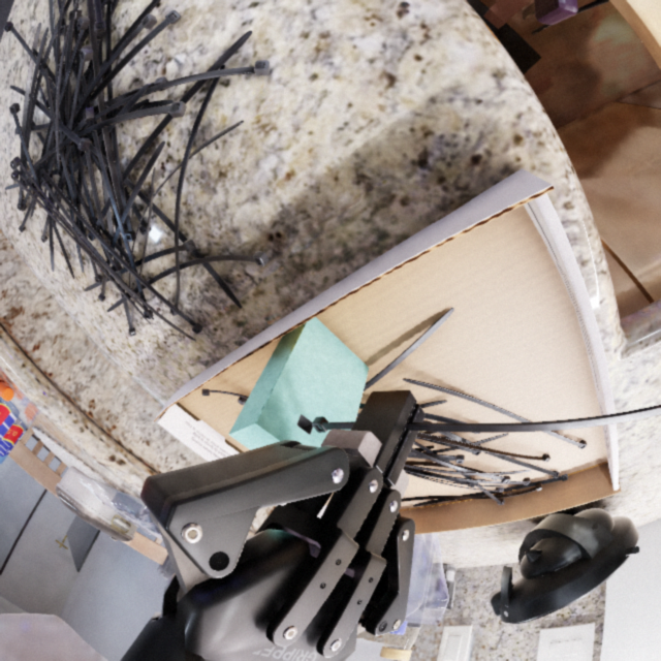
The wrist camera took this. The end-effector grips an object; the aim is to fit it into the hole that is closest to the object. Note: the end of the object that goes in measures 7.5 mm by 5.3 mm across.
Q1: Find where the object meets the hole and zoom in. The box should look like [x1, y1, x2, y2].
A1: [270, 370, 380, 480]
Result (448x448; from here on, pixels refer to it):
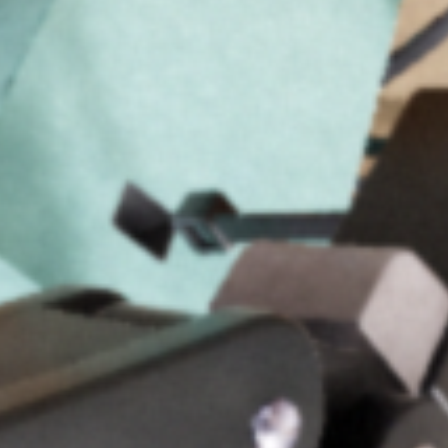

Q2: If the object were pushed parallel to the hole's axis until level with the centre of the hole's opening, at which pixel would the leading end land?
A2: [149, 237]

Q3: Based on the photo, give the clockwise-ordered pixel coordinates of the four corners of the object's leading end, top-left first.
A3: [183, 190], [213, 228], [194, 256], [163, 217]

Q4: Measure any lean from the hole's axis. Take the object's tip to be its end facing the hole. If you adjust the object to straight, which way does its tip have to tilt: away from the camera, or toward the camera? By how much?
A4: Toward the camera, 3 degrees

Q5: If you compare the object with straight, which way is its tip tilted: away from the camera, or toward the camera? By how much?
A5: Away from the camera, 3 degrees

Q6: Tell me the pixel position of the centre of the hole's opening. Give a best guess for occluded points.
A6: [145, 221]

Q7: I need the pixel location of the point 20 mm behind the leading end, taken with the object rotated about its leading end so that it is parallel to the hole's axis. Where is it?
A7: [297, 184]

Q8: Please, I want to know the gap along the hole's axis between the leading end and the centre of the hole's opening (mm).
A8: 8.2 mm

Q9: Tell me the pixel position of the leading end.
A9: [188, 223]

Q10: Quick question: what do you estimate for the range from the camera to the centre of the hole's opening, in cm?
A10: 18.2 cm

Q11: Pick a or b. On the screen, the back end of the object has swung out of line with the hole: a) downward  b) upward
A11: a

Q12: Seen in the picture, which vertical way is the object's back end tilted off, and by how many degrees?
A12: Down, 14°

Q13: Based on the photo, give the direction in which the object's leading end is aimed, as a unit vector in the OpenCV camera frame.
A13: [-0.71, 0.19, 0.68]

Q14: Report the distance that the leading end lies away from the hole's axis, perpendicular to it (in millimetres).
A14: 2.1 mm
